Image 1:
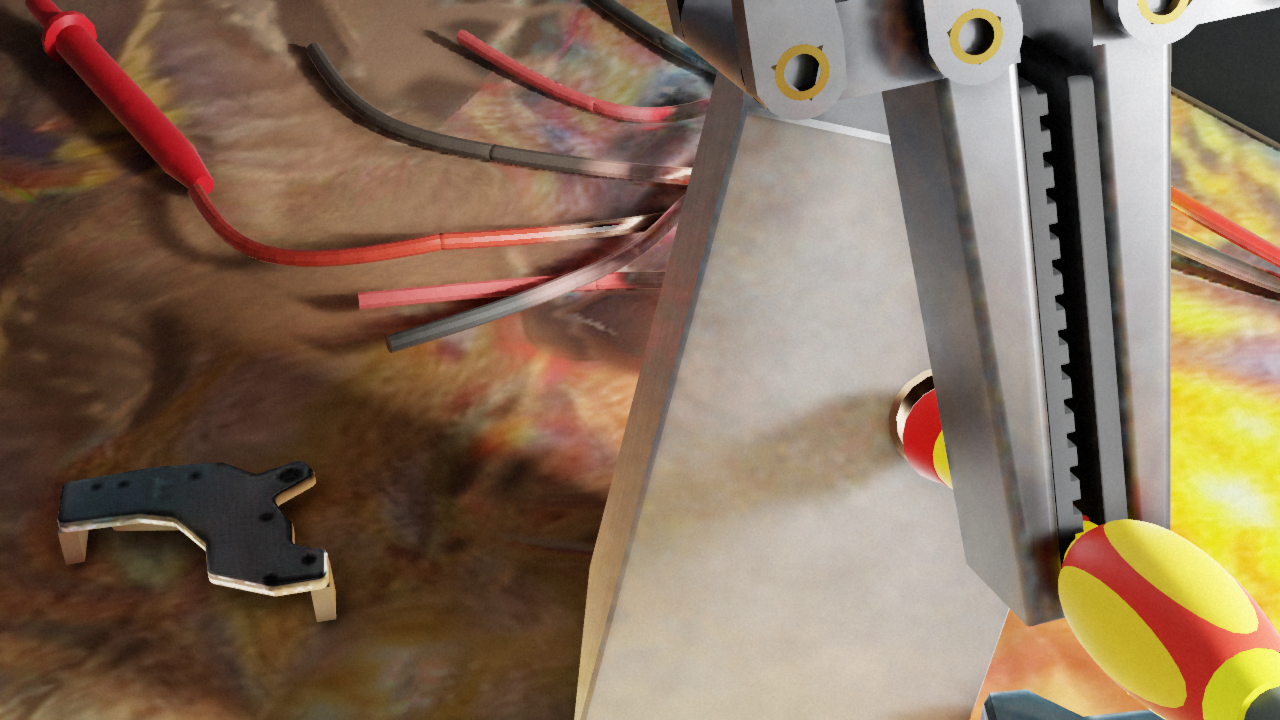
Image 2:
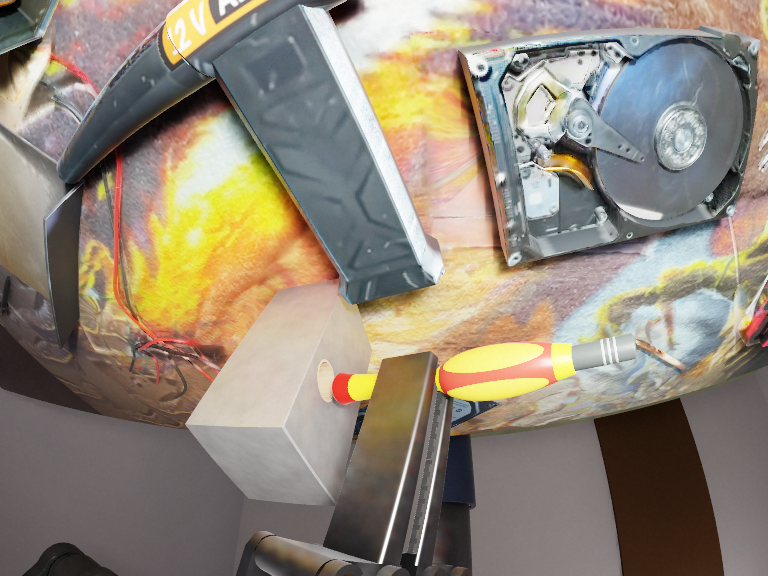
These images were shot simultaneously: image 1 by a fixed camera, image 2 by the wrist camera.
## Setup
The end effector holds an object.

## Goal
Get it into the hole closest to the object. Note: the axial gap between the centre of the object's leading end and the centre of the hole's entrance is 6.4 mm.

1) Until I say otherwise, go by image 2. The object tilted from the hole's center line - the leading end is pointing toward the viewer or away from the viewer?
away
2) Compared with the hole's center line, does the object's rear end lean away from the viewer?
no
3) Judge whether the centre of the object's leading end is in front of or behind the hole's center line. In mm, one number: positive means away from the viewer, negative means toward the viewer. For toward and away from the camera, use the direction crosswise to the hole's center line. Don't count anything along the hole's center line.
-0.3
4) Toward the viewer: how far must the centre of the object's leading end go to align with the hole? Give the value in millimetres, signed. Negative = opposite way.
-0.3
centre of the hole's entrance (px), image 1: (959, 421)
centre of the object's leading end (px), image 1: (946, 428)
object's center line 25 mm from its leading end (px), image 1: (1021, 494)
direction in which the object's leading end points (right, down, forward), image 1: [-0.28, -0.30, 0.91]
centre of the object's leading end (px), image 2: (341, 388)
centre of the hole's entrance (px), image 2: (326, 380)
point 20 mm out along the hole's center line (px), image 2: (371, 376)
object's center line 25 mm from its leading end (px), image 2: (389, 385)
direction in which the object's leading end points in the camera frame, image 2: [-0.78, 0.23, 0.58]
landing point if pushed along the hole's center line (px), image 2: (327, 389)
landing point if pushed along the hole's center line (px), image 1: (944, 400)
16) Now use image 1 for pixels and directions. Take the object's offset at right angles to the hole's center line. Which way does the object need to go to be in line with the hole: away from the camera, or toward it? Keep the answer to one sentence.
It needs to go away from the camera.
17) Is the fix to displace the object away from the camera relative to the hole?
Yes
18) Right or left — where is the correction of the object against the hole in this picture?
Right
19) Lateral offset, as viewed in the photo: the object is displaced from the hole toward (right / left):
Left
